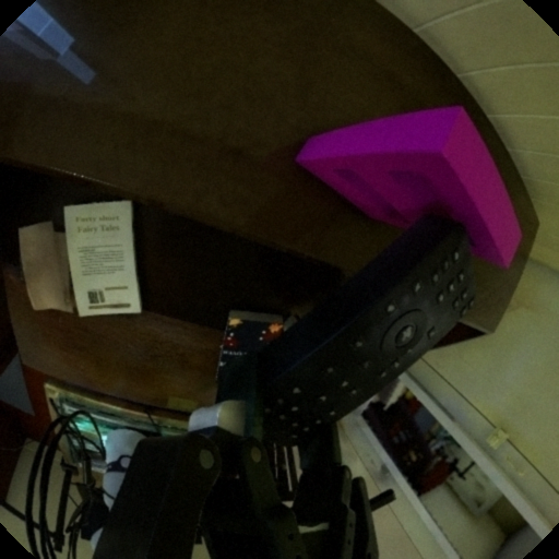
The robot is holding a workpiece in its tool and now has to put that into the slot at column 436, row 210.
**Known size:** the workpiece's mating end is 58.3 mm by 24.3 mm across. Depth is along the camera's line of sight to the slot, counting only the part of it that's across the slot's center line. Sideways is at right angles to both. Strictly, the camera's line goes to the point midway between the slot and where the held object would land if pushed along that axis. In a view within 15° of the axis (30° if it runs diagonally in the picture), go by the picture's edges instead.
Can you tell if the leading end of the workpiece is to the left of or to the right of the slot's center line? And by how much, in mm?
right, 20.5 mm
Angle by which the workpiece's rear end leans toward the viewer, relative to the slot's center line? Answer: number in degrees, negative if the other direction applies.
15
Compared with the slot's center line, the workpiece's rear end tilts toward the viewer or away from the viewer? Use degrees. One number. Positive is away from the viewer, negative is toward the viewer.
-15
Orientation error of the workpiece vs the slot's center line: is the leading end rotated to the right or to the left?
right
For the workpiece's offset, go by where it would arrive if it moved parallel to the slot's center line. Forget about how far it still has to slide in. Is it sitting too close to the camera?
No
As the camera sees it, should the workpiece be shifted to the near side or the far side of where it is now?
the near side
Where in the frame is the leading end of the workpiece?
(458, 257)
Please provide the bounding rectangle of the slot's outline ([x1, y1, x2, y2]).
[383, 169, 477, 248]
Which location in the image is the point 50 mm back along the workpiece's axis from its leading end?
(390, 322)
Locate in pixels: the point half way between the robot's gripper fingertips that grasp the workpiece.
(285, 381)
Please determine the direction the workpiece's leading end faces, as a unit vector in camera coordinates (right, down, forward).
[0.77, -0.63, -0.08]
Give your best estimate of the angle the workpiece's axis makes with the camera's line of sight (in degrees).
61 deg
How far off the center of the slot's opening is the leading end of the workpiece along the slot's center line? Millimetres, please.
10.2 mm
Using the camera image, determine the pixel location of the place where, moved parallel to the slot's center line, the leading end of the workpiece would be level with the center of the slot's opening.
(466, 240)
